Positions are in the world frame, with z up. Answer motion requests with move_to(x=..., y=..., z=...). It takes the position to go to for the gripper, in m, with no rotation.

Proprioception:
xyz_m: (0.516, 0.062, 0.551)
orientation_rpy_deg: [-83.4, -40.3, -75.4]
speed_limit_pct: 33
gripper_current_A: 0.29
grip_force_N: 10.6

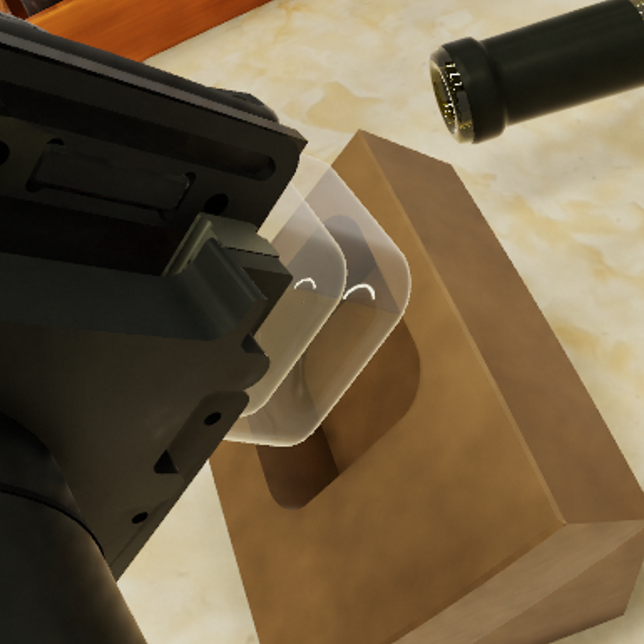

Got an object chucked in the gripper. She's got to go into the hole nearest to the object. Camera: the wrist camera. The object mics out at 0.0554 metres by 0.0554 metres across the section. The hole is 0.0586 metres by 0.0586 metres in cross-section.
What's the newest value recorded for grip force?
10.6 N
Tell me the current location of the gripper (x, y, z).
(0.516, 0.062, 0.551)
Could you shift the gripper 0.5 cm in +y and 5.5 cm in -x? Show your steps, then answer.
Now at (0.516, 0.062, 0.551)
Move by (-0.055, 0.005, 0.000)
x: 0.516 - 0.055 = 0.461
y: 0.062 + 0.005 = 0.067
z: 0.551 + 0.000 = 0.551
=> move_to(x=0.461, y=0.067, z=0.551)
